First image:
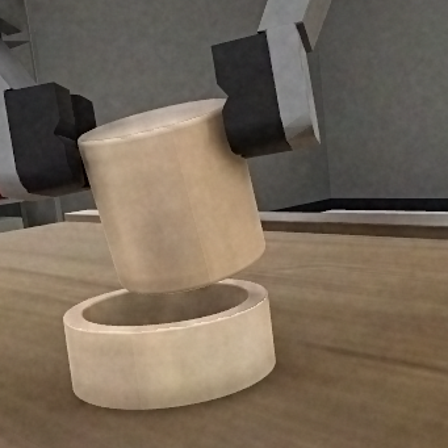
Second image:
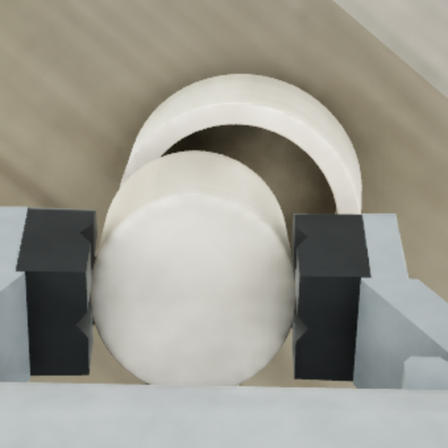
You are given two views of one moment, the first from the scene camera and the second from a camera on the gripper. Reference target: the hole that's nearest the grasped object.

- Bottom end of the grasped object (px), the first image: (193,264)
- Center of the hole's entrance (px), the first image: (166,302)
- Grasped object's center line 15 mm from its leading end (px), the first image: (173,191)
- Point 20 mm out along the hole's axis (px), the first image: (153,201)
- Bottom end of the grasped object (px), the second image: (195,239)
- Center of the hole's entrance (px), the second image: (237,219)
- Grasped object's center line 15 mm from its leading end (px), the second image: (194,266)
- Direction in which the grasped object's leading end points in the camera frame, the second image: [0.00, -0.11, 0.99]
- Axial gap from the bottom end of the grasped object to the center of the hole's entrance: 7.2 mm
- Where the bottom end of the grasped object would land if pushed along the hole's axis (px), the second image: (199,220)
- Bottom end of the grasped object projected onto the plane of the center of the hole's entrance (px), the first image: (197,299)

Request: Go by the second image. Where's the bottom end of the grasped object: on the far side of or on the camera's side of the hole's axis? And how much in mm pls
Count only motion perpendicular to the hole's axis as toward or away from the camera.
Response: 1.6 mm to the far side

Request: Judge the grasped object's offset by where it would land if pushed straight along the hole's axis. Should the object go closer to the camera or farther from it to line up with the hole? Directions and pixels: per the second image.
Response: Closer

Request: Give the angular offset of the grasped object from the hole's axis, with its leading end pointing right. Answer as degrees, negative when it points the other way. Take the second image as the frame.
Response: -4

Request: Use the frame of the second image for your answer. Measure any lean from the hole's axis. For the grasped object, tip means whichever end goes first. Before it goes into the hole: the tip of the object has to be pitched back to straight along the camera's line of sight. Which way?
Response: Toward the lens

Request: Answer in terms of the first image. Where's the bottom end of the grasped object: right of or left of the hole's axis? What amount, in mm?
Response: 6.1 mm right

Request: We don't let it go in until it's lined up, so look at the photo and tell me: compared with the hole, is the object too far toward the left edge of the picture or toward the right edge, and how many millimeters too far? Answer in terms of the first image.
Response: Toward the right edge, 6.1 mm
